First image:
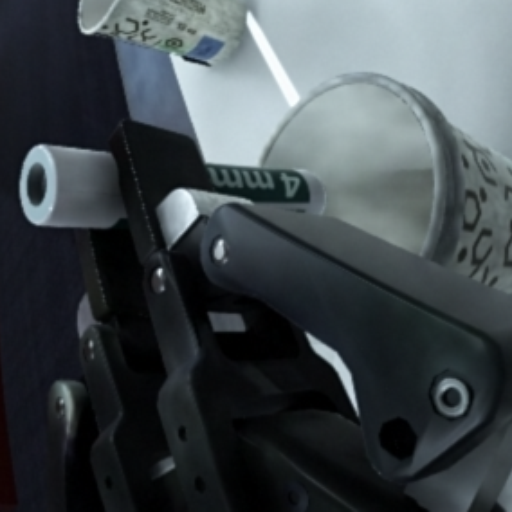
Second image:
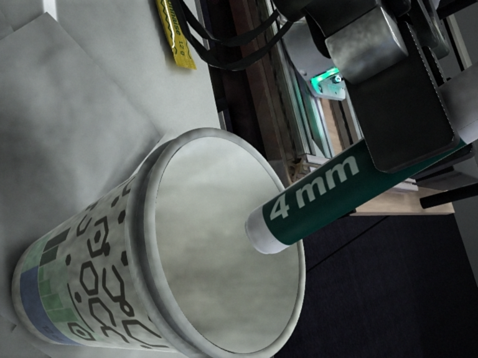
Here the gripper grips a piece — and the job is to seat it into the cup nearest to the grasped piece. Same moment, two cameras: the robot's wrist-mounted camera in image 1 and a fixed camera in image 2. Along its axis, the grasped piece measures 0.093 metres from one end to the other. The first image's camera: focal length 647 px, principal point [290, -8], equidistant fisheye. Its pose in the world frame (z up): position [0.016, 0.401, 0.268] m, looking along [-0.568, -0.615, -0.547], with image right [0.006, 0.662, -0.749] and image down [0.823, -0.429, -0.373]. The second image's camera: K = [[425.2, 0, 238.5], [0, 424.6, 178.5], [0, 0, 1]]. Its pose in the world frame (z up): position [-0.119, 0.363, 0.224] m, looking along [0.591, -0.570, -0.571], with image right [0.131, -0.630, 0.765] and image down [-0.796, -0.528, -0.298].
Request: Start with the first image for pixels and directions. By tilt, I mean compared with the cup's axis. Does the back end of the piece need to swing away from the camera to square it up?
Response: Yes
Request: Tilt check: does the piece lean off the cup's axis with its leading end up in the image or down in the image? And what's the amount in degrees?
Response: up, 8°
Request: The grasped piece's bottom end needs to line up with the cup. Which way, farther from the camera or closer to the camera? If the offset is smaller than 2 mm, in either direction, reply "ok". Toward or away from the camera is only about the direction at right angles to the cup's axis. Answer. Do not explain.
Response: ok
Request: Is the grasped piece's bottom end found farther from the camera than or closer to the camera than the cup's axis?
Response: farther
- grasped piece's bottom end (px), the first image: [308, 198]
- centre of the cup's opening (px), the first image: [327, 203]
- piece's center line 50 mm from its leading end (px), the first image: [184, 194]
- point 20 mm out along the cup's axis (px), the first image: [279, 192]
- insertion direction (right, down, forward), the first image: [0.75, 0.37, 0.55]
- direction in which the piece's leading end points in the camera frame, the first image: [0.65, 0.24, 0.72]
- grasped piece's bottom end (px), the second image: [258, 235]
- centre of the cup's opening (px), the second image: [242, 237]
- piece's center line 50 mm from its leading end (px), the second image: [374, 163]
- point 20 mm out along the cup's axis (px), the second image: [285, 225]
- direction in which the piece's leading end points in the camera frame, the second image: [-0.70, 0.51, 0.50]
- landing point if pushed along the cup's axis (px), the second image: [242, 239]
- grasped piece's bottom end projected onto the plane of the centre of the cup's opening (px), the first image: [326, 202]
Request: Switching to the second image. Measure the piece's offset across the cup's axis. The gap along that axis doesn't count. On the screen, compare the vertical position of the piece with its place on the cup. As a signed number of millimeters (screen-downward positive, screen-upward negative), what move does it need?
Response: -0.9 mm
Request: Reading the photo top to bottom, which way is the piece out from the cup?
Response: Toward the bottom
